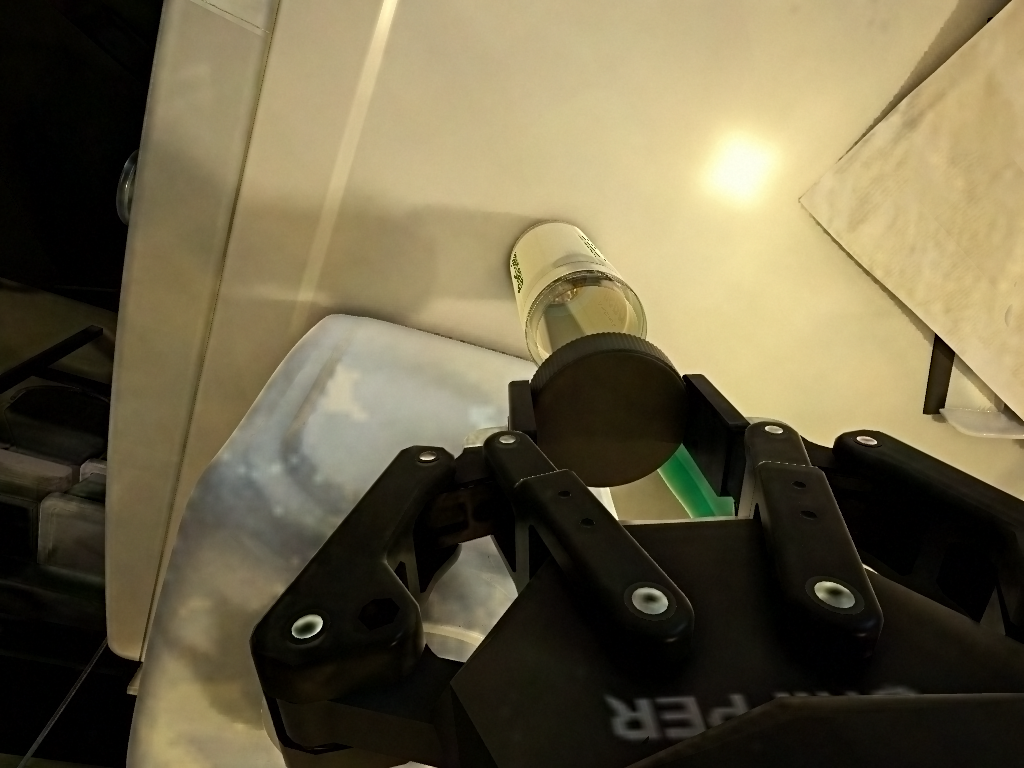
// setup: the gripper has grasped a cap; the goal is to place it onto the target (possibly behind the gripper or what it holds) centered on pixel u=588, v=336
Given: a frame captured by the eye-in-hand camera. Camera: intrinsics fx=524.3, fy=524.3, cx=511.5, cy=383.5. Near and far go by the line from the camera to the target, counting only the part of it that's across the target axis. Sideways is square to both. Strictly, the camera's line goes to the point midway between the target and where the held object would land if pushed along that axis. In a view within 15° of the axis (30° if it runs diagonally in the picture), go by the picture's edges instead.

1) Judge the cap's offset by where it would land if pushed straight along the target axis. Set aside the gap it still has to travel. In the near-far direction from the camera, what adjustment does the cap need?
Move it nearer the camera.
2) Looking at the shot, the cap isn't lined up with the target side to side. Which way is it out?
Left
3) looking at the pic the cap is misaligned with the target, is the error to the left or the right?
to the left
